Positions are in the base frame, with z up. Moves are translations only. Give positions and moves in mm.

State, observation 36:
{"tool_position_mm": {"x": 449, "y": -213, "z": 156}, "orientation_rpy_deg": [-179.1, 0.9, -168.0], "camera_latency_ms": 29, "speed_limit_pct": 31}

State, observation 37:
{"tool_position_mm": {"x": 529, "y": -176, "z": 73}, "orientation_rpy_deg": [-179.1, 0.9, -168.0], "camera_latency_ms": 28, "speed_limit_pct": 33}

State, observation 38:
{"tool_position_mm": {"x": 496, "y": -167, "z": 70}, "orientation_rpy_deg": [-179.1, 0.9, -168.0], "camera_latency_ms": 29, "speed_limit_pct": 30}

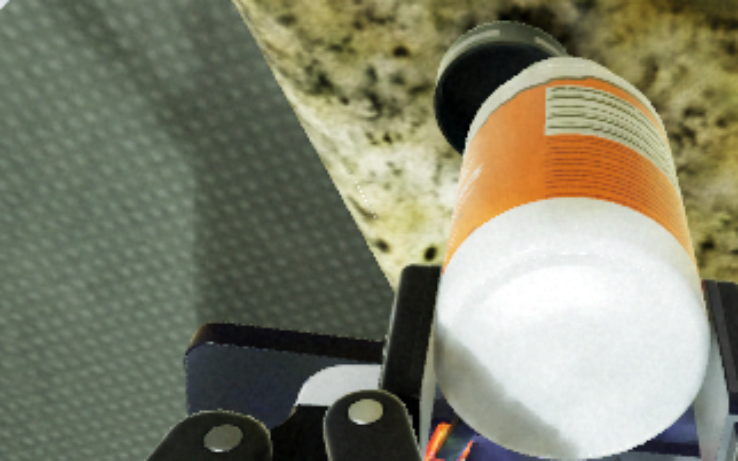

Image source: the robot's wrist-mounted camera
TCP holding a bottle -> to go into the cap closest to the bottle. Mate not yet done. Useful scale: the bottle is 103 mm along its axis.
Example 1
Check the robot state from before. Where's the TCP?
{"x": 496, "y": -167, "z": 70}
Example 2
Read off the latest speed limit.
30%
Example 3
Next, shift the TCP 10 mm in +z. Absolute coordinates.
{"x": 496, "y": -167, "z": 80}
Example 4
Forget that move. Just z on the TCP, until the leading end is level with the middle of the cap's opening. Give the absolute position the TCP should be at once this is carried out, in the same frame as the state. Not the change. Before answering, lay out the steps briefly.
Now at {"x": 496, "y": -167, "z": 70}
Move by {"x": 0, "y": 0, "z": -8}
x: 496 + 0 = 496
y: -167 + 0 = -167
z: 70 - 8 = 62
=> {"x": 496, "y": -167, "z": 62}
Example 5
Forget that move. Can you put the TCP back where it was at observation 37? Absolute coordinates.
{"x": 529, "y": -176, "z": 73}
